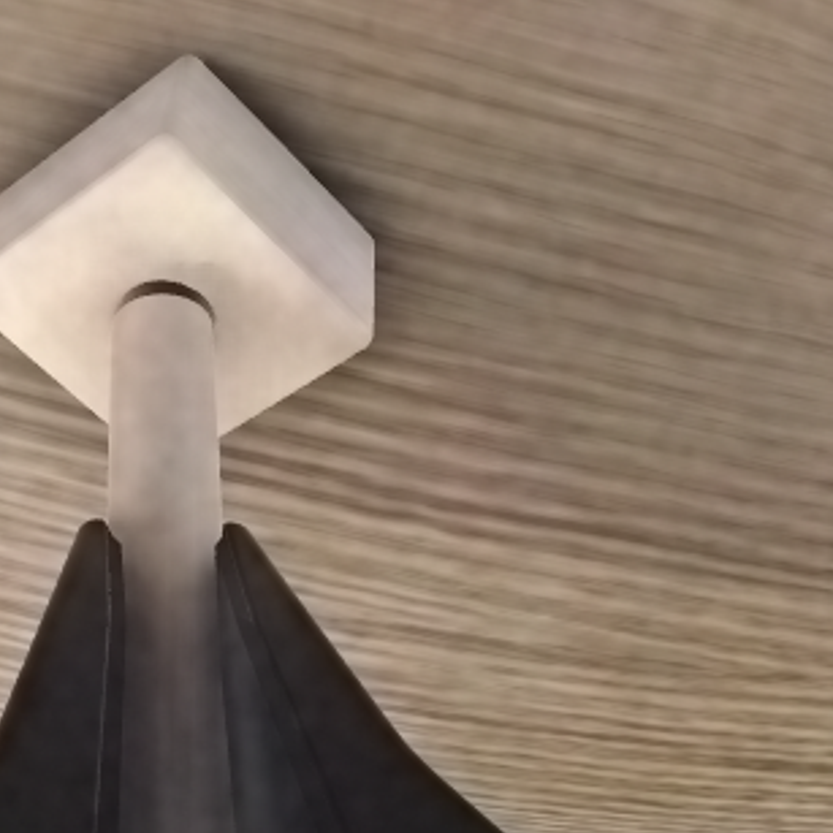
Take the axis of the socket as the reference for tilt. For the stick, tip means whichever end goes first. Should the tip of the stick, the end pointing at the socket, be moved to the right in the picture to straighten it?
Yes
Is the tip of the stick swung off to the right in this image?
No.
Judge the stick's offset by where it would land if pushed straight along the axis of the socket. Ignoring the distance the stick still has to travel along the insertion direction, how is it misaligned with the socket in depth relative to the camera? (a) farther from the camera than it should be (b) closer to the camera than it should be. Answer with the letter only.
b
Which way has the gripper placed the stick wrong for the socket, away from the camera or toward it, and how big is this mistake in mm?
Toward the camera, 4.4 mm.
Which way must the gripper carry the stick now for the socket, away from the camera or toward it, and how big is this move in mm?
Away from the camera, 4.4 mm.
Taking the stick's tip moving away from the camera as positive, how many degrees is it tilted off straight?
-8°
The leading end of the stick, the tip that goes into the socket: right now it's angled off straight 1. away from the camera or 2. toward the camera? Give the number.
2
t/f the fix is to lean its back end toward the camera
true
